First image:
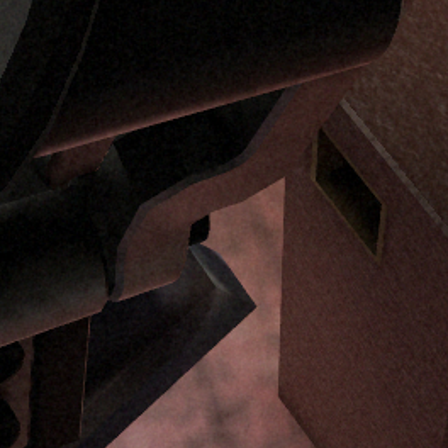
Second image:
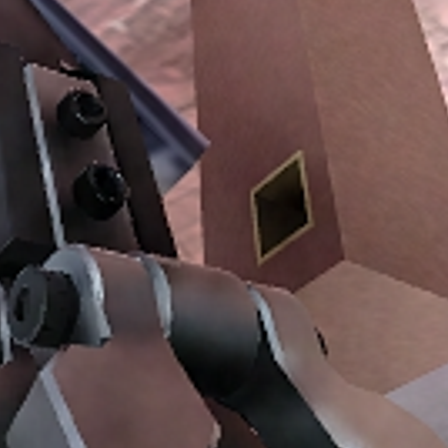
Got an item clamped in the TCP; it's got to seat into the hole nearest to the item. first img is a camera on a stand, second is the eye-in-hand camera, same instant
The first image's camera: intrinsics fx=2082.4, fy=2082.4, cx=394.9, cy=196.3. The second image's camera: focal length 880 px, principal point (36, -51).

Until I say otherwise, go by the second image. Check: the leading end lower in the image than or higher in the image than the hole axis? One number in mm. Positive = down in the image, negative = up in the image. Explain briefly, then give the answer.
Leading end at (185, 171), hole at (279, 207)
Gap along the axis ≈ 16.2 mm
Pushed straight in, it lands at (278, 208)
Its miss has a component of 1.3 px down in the image
Scale that way ≈ 6.81 px/mm
Offset = 1.3 / 6.81 = 0.2 mm
Final answer: 0.2

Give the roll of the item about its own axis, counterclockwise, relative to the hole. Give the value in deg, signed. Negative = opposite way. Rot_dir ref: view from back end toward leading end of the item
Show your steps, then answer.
Across its leading end, its midline runs from (169, 187) to (202, 155)
Matched to the hole, that would run from (171, 185) to (200, 157)
So it's rolled about 9° counterclockwise
Final answer: 9

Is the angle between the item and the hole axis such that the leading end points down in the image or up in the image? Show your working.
Leading end at (185, 171)
10 mm back along its center line: (134, 122)
If it were straight, that would be at (125, 147)
The difference has a component of 27.0 px up in the image
At about 6.98 px/mm, that's 27.0 / 6.98 = 3.9 mm
Its back end leans asin(3.9 / 10) = 23° that way, so its leading end points down in the image
Final answer: Down

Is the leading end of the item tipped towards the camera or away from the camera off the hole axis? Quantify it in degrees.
22° towards
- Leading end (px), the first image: (218, 269)
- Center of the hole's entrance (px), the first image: (347, 192)
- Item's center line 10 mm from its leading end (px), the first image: (148, 334)
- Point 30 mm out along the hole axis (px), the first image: (100, 335)
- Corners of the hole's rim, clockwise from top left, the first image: (318, 125), (381, 204), (375, 257), (315, 180)
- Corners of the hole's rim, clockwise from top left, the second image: (254, 193), (298, 156), (308, 222), (260, 257)
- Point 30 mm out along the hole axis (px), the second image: (103, 137)
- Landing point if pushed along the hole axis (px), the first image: (348, 193)

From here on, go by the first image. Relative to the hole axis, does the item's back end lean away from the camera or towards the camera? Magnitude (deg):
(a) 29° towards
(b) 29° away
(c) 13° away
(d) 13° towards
b
